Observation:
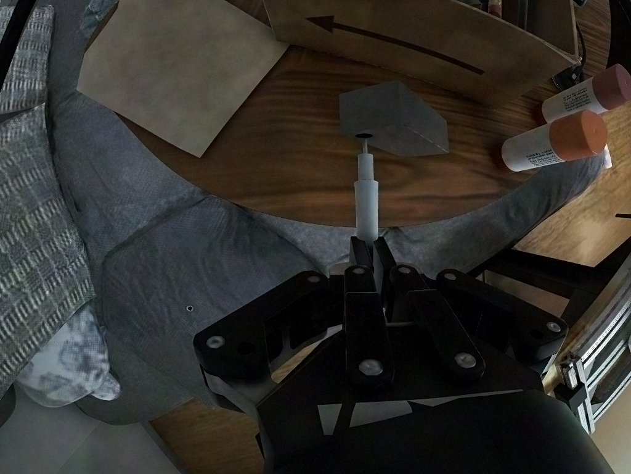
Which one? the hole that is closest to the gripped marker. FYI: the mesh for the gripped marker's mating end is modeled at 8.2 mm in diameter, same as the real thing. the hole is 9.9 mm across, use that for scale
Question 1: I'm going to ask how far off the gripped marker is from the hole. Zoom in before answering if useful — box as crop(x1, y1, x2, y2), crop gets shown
crop(310, 120, 410, 220)
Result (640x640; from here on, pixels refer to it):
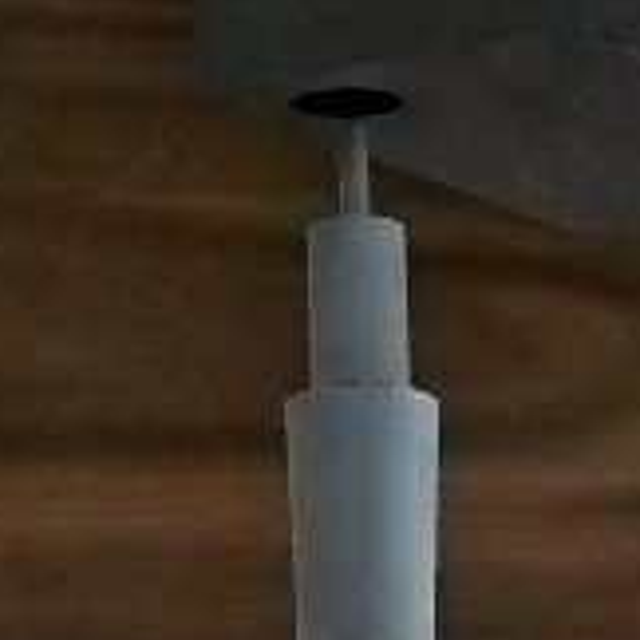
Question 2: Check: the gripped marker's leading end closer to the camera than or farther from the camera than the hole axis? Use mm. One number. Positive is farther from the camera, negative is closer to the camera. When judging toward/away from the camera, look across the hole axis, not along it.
1.8
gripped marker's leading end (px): [351, 119]
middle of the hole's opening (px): [346, 103]
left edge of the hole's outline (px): [288, 104]
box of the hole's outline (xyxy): [288, 88, 403, 117]
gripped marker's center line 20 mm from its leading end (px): [359, 341]
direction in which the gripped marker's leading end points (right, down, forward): [0.00, -1.00, 0.05]
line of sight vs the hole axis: 75°
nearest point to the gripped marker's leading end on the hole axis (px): [346, 114]
